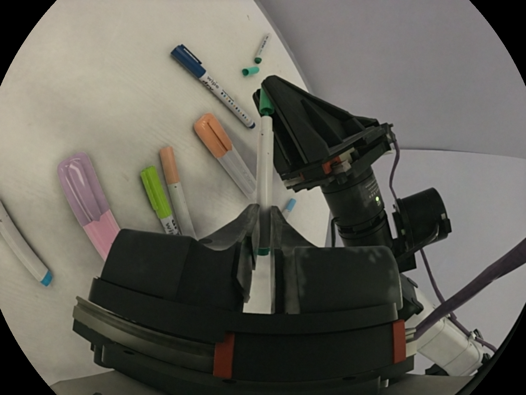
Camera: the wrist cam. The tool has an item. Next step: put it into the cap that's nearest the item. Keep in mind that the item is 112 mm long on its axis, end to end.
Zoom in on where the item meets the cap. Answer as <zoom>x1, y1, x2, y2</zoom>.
<zoom>200, 80, 300, 180</zoom>
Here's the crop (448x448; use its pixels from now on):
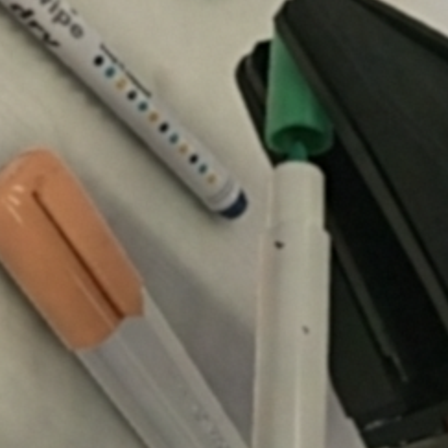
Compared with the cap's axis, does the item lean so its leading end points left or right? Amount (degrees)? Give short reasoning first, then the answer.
Leading end at (297, 142)
50 mm back along its center line: (290, 410)
If it were straight, that would be at (285, 406)
The difference has a component of 4.2 px right
At about 6.08 px/mm, that's 4.2 / 6.08 = 0.7 mm
Its back end leans asin(0.7 / 50) = 1° that way, so its leading end points left
Answer: 1 degree left
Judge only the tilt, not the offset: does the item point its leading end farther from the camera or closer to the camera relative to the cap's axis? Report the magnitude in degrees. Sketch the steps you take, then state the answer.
If it were straight, the item would be seen about 58° from end-on
It's seen about 61° from end-on
Its back end leans 61 - 58 = 3° farther from the camera, so its leading end points closer to the camera
Answer: 3 degrees closer
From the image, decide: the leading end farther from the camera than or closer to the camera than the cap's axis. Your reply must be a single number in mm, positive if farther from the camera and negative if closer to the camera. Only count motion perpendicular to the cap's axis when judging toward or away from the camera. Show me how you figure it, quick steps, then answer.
Leading end at (297, 142), cap at (298, 140)
Gap along the axis ≈ 0.7 mm
Pushed straight in, it lands at (297, 139)
Its miss has a component of 0.2 px closer to the camera
Scale that way ≈ 2.85 px/mm
Offset = 0.2 / 2.85 = 0.1 mm
Answer: -0.1
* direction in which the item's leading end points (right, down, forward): [0.03, -1.00, 0.06]
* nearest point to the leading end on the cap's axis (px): (298, 143)
